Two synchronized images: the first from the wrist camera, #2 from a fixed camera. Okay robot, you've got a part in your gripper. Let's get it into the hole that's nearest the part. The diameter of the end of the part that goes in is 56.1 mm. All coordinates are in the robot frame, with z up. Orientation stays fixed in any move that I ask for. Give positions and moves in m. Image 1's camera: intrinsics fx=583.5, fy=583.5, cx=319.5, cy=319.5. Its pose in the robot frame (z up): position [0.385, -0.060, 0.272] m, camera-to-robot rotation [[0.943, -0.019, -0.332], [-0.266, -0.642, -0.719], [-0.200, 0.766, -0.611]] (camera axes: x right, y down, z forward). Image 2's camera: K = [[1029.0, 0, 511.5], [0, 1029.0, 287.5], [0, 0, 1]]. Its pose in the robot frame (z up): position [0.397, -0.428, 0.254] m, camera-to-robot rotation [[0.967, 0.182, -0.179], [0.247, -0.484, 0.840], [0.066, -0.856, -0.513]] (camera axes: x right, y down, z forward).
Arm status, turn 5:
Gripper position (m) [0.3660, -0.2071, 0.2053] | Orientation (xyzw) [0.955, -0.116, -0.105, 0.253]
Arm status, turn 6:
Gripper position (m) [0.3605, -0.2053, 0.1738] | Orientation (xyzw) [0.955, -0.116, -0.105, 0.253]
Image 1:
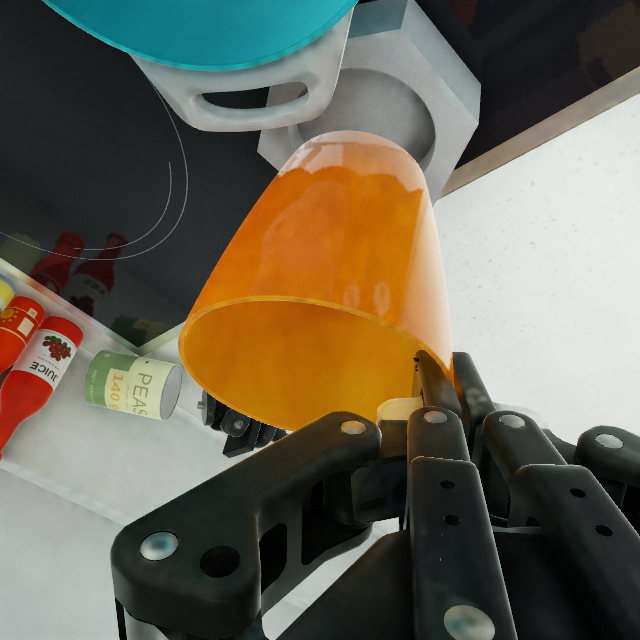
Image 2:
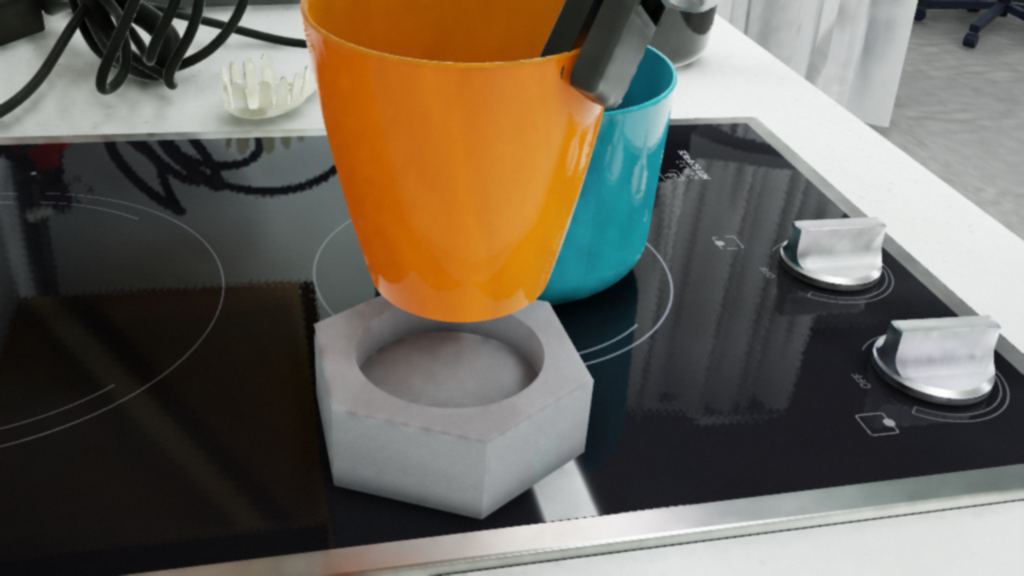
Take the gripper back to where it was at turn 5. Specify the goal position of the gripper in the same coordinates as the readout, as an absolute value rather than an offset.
[0.3660, -0.2071, 0.2053]

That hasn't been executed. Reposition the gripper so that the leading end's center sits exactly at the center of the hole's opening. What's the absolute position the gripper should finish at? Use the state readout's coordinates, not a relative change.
[0.3580, -0.2040, 0.1453]

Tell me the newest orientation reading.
[0.955, -0.116, -0.105, 0.253]

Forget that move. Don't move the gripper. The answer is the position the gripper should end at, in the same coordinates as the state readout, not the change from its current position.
[0.3605, -0.2053, 0.1738]
